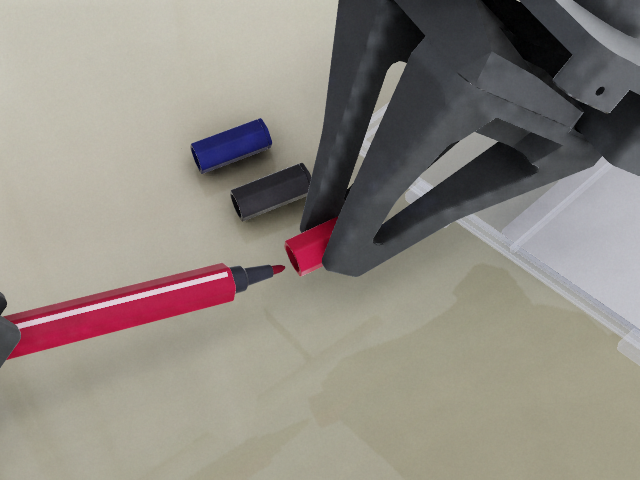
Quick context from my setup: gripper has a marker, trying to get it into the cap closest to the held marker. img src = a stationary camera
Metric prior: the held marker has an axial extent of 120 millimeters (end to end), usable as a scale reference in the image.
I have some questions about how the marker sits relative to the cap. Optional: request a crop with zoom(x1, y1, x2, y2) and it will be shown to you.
zoom(180, 210, 330, 360)
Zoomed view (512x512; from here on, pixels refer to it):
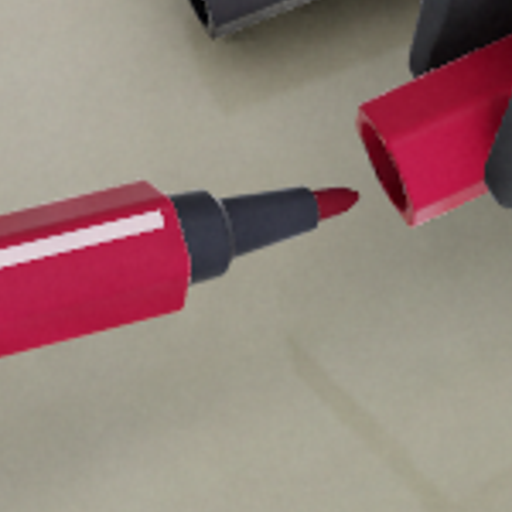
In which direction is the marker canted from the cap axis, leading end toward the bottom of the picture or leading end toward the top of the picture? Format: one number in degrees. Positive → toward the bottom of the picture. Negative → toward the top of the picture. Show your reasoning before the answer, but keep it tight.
Leading end at (360, 194)
20 mm back along its center line: (137, 251)
If it were straight, that would be at (140, 296)
The difference has a component of 42.5 px toward the top of the picture
At about 12.38 px/mm, that's 42.5 / 12.38 = 3.4 mm
Its rear end leans asin(3.4 / 20) = 10° that way, so its leading end points toward the bottom of the picture
Final answer: 10
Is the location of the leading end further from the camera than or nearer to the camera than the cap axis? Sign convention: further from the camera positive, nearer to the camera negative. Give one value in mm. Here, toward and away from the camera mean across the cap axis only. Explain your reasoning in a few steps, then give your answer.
Leading end at (360, 194), cap at (384, 167)
Gap along the axis ≈ 3.0 mm
Pushed straight in, it lands at (392, 179)
Its miss has a component of 2.1 px nearer to the camera
Scale that way ≈ 2.31 px/mm
Offset = 2.1 / 2.31 = 0.9 mm
Final answer: -0.9
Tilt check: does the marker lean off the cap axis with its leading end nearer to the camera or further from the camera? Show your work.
If it were straight, the marker would be seen about 79° from end-on
It's seen about 67° from end-on
Its rear end leans 79 - 67 = 12° nearer to the camera, so its leading end points further from the camera
Final answer: Further
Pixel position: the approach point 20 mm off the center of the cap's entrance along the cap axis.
(165, 268)
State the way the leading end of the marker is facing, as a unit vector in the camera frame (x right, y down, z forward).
[0.88, -0.22, 0.41]
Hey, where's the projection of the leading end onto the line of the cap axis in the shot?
(351, 182)
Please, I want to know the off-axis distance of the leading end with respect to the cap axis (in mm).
1.5 mm
